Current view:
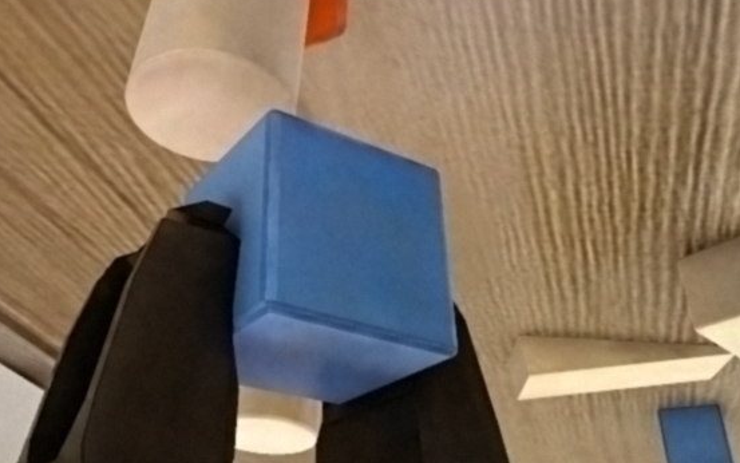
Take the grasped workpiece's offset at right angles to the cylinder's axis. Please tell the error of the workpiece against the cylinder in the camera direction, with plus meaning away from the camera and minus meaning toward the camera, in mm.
-6 mm
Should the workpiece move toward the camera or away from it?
away
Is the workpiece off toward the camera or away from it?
toward
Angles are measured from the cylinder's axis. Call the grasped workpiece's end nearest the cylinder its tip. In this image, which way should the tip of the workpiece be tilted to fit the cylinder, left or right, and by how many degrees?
Right, 5 degrees
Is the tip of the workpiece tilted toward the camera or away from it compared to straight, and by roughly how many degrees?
Toward the camera, 4°
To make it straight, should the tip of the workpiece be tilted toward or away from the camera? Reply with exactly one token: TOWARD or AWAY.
AWAY
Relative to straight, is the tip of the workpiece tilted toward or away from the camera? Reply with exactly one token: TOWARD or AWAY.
TOWARD
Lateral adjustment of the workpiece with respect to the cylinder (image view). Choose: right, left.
Left
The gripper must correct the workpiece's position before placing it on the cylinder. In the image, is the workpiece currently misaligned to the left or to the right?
To the right
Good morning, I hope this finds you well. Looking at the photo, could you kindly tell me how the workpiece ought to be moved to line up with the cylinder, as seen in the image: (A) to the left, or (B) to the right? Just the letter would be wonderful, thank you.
A
